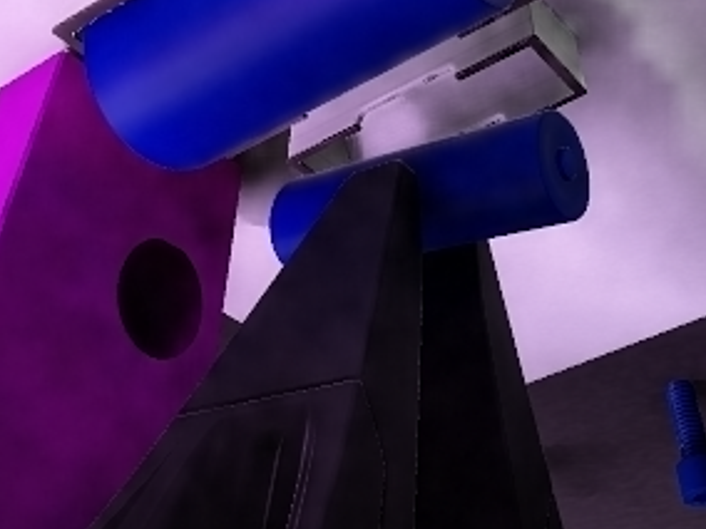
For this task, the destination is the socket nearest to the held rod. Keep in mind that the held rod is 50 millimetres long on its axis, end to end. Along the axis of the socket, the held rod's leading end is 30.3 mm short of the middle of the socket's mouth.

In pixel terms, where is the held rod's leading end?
(298, 226)
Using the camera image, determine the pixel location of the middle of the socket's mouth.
(161, 296)
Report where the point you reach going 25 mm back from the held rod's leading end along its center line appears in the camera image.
(422, 197)
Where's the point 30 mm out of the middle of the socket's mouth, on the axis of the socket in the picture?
(297, 231)
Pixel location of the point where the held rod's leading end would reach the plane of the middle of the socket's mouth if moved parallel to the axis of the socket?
(162, 293)
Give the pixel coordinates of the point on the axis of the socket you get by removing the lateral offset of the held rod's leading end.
(298, 230)
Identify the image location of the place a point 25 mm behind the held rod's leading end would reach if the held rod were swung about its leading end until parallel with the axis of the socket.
(424, 166)
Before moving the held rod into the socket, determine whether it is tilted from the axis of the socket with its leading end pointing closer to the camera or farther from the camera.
Farther
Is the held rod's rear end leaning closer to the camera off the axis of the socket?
Yes
